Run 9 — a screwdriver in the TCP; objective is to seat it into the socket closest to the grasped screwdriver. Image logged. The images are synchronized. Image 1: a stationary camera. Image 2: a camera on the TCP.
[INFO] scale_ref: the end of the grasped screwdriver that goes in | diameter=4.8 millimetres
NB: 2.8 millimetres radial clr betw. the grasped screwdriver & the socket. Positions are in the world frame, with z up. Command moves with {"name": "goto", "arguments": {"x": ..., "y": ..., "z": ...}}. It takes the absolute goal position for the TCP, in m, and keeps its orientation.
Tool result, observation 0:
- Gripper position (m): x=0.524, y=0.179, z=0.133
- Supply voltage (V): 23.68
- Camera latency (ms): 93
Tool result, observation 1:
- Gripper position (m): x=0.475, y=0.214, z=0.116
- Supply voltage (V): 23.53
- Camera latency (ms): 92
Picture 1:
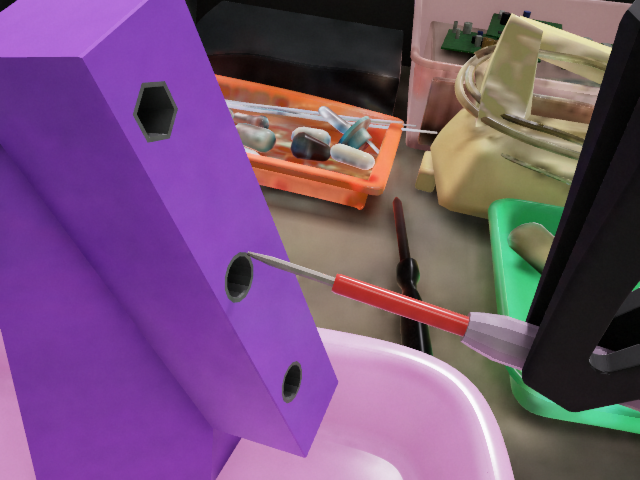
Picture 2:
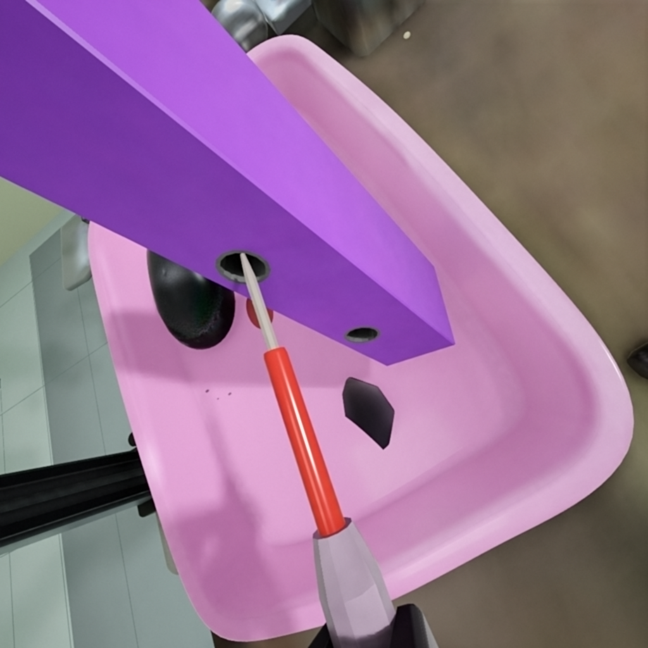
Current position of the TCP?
x=0.475, y=0.214, z=0.116
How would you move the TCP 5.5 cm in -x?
{"name": "goto", "arguments": {"x": 0.420, "y": 0.214, "z": 0.116}}
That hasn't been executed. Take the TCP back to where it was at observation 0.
{"name": "goto", "arguments": {"x": 0.524, "y": 0.179, "z": 0.133}}
